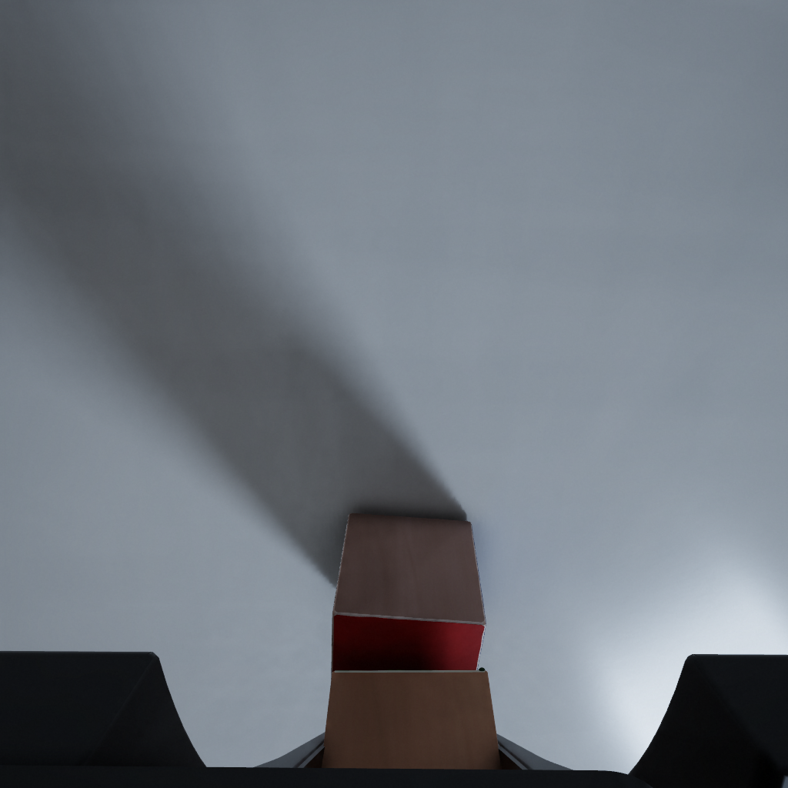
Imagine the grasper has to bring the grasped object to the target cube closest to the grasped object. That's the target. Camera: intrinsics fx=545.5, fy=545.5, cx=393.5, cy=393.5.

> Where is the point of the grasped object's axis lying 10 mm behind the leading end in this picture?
(410, 751)

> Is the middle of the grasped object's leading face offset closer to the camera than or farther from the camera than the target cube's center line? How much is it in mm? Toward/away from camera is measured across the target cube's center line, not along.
5.8 mm farther

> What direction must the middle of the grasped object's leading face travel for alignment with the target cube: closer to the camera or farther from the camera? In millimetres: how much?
5.8 mm closer

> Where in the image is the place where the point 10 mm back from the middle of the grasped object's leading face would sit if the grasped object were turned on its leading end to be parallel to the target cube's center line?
(410, 749)

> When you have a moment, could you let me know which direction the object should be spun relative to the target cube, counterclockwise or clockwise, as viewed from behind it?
Clockwise

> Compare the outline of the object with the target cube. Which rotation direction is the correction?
Clockwise

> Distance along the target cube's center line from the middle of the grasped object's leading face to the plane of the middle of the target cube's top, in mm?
7.6 mm

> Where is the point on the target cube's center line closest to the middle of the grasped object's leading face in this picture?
(403, 696)

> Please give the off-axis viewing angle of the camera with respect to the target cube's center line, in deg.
53

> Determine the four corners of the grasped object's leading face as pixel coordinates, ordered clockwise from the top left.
(331, 665), (487, 665), (479, 750), (343, 750)

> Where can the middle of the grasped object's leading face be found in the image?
(410, 711)

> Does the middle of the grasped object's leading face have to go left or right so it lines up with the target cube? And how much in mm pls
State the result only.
1.8 mm left

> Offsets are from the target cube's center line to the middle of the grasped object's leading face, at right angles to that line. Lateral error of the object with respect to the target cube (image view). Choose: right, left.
Right

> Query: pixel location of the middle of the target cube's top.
(403, 670)

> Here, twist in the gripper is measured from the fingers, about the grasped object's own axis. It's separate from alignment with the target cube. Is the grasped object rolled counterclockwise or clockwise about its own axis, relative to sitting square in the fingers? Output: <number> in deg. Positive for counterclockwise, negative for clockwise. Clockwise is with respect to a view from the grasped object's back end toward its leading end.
1

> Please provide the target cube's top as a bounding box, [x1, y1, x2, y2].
[329, 612, 487, 722]

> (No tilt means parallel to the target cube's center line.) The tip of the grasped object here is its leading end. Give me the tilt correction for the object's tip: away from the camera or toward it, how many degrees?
Away from the camera, 4°

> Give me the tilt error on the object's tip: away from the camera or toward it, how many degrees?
Toward the camera, 4°

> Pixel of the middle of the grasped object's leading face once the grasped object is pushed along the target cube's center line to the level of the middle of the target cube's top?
(410, 684)

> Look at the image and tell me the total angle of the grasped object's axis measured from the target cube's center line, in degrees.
4
